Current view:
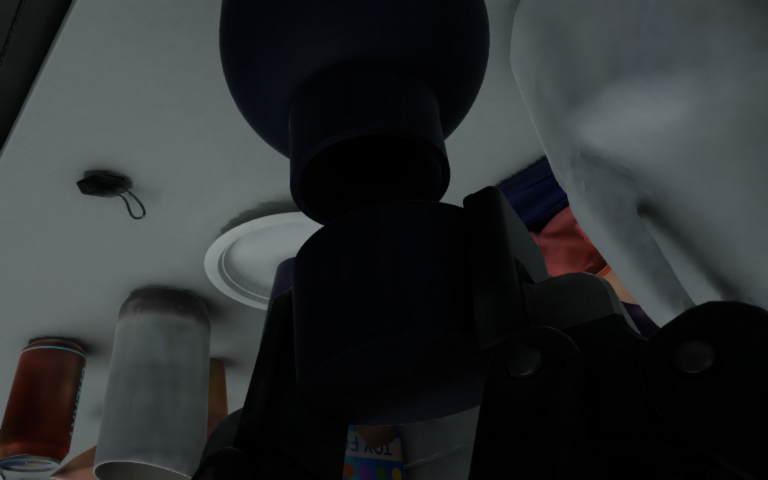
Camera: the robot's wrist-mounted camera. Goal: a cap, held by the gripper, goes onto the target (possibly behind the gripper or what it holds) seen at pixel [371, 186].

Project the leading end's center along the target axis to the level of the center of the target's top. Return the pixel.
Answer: (384, 182)
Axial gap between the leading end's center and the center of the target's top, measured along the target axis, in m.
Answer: 0.022 m
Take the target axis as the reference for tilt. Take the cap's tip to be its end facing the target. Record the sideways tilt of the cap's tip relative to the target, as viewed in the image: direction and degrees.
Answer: Left, 2°
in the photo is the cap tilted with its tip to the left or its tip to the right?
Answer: left
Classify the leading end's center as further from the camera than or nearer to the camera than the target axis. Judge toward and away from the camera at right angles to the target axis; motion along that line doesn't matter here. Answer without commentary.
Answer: nearer
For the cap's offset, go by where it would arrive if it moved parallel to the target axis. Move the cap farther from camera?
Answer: Yes
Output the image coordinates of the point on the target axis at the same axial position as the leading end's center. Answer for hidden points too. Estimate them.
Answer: (380, 268)
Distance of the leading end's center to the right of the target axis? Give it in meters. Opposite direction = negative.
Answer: +0.003
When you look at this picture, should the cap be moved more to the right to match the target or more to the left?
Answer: left
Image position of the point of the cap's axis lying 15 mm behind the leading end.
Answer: (406, 330)
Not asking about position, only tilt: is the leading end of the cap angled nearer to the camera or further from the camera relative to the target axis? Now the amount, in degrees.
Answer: 2° further
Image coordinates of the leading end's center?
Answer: (395, 265)
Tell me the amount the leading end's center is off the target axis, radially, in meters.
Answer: 0.003
